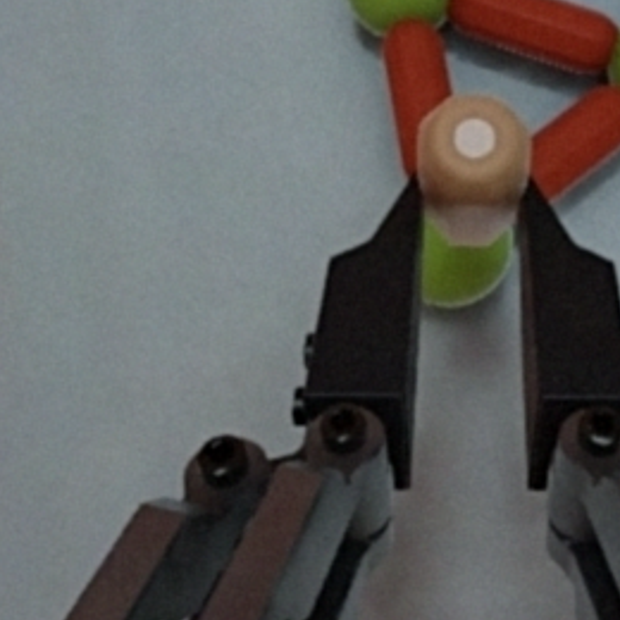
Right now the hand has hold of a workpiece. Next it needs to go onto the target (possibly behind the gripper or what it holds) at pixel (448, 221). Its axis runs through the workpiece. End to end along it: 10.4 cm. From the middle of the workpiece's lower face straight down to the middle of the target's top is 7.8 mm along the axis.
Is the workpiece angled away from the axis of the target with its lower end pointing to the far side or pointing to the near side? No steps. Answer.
far side
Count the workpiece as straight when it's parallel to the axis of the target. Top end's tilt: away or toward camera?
toward
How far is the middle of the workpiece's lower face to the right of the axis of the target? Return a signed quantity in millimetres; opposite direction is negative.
5
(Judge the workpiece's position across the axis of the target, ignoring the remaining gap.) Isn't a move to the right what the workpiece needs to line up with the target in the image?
No
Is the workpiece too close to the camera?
Yes.
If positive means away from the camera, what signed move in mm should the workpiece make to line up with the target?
+5 mm
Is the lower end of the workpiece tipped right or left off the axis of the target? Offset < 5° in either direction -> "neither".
neither
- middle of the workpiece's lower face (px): (470, 231)
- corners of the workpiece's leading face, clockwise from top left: (409, 229), (472, 172), (531, 234), (468, 292)
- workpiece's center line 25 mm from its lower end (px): (471, 210)
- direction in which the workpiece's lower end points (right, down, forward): [-0.02, 0.17, 0.99]
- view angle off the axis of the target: 19.6°
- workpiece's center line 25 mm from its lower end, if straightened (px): (472, 193)
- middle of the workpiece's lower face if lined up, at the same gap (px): (448, 210)
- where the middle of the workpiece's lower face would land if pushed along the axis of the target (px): (469, 242)
